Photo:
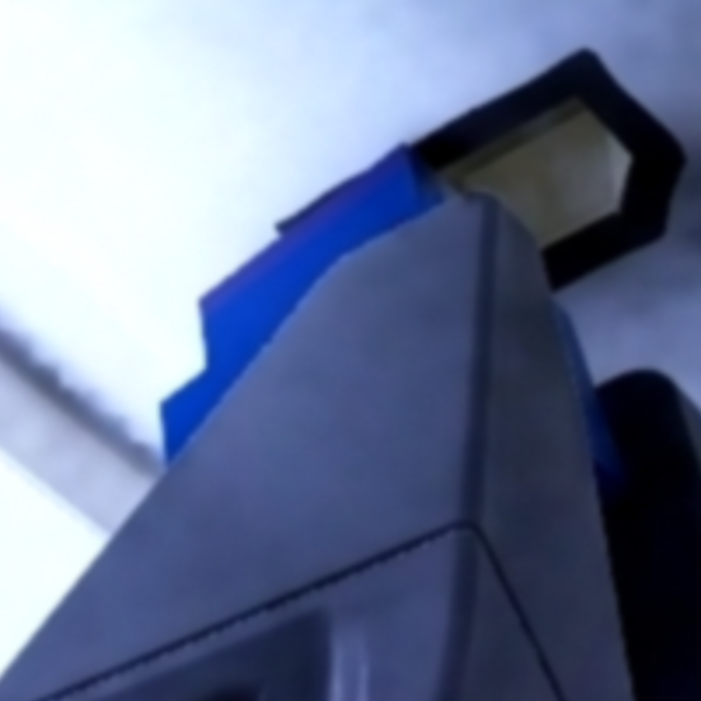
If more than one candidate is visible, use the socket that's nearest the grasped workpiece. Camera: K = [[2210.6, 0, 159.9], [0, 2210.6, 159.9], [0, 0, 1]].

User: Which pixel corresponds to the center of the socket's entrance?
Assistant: (496, 213)

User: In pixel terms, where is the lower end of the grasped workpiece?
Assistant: (340, 260)

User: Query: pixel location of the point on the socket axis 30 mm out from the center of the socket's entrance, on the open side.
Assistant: (518, 601)

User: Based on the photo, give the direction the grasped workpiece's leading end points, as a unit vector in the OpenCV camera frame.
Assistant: [-0.06, -0.54, 0.84]

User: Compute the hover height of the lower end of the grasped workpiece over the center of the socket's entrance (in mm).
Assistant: 3

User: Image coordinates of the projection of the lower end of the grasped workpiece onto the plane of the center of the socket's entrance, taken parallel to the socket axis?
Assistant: (341, 225)

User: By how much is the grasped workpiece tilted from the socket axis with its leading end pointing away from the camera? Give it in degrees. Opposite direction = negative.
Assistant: 8

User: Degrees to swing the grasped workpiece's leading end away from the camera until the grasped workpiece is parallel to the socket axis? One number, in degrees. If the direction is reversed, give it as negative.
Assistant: -8

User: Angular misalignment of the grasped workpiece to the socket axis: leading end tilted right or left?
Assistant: Left

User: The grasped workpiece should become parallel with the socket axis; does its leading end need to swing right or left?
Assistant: Right

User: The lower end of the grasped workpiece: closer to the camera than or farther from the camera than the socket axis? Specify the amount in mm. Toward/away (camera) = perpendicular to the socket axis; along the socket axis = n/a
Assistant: 1 mm farther

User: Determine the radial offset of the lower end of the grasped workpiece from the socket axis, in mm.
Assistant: 10
